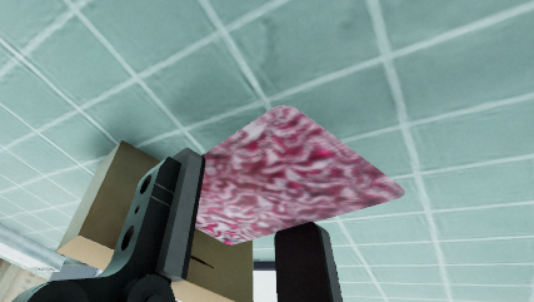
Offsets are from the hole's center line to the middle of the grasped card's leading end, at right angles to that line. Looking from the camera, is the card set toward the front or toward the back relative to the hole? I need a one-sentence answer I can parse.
It is set toward the front.
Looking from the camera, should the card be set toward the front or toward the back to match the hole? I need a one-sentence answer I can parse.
It should be set toward the back.
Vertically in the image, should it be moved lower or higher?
Lower
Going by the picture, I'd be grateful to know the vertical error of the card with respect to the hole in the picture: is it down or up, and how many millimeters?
Up, 8.4 mm
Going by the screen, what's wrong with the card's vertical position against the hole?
It's high
